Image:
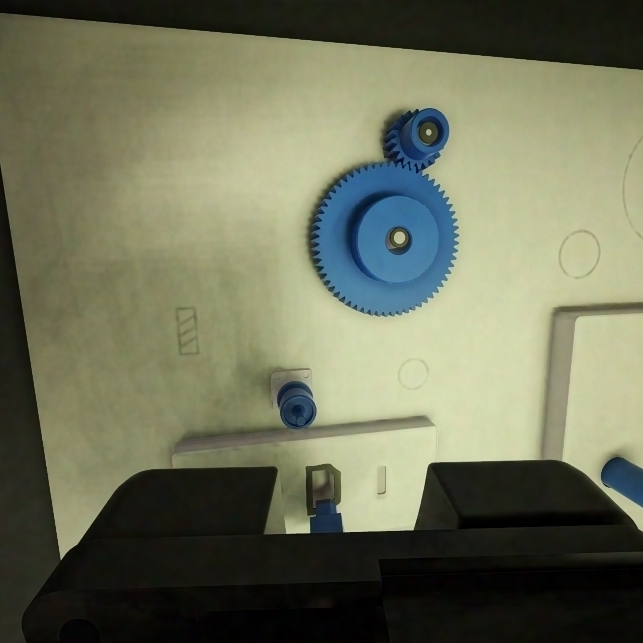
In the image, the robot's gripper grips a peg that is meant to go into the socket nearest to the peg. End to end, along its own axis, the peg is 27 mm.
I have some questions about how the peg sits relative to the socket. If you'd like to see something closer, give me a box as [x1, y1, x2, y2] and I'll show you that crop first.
[280, 450, 380, 550]
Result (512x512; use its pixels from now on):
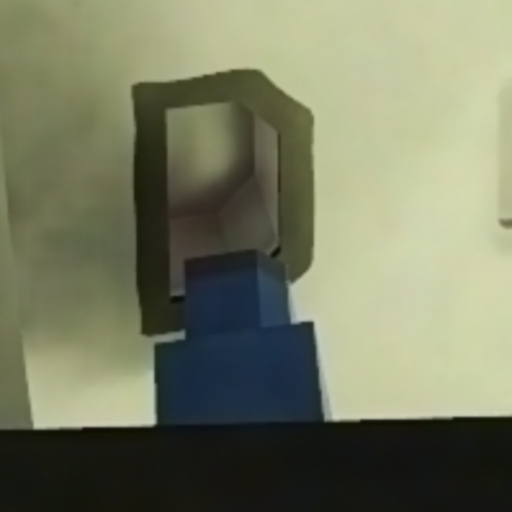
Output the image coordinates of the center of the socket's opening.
(224,200)
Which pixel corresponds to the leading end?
(249,331)
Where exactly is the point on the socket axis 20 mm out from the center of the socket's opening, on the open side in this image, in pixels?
(273,358)
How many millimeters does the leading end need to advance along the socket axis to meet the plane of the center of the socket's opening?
9.4 mm
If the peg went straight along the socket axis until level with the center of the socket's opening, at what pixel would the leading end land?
(228,259)
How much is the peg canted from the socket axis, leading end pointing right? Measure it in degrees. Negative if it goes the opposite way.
11
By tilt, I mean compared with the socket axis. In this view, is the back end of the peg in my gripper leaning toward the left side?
Yes
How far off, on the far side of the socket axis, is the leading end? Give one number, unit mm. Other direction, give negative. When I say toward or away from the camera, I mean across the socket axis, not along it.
5.5
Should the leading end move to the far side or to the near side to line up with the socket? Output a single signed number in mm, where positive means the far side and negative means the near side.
-5.5
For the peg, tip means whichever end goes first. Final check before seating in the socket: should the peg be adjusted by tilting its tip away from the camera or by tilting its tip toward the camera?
It should be adjusted by tilting its tip 5° away from the camera.
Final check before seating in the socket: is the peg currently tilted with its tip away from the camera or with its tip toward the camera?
It is tilted with its tip 5° toward the camera.
